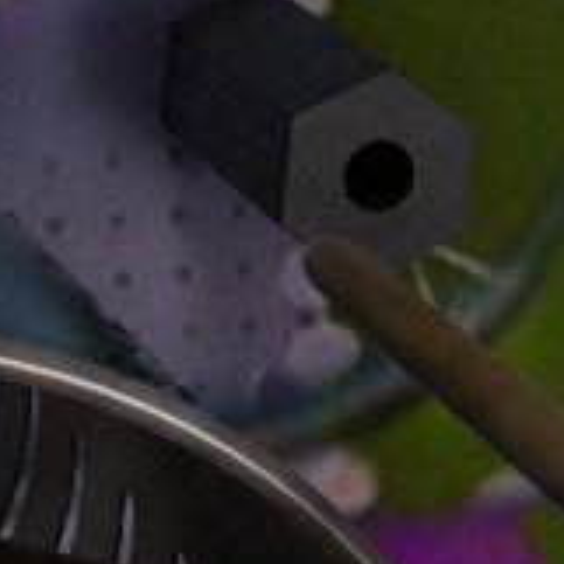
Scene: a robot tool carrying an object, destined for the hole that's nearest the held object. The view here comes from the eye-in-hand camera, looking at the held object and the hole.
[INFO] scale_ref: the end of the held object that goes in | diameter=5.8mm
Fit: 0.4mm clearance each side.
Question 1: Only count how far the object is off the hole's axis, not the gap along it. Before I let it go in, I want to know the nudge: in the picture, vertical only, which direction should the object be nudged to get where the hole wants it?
Up
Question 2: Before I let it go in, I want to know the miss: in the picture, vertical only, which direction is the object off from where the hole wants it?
Down
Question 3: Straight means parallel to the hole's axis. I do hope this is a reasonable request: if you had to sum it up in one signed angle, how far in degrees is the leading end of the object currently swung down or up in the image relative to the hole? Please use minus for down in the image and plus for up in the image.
+6°
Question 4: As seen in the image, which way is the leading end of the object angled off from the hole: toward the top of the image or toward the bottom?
top
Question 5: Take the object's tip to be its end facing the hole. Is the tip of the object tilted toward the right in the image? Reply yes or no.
no
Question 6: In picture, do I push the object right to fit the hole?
Yes
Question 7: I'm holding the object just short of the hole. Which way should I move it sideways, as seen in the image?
Right.
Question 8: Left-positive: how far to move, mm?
-10.9 mm
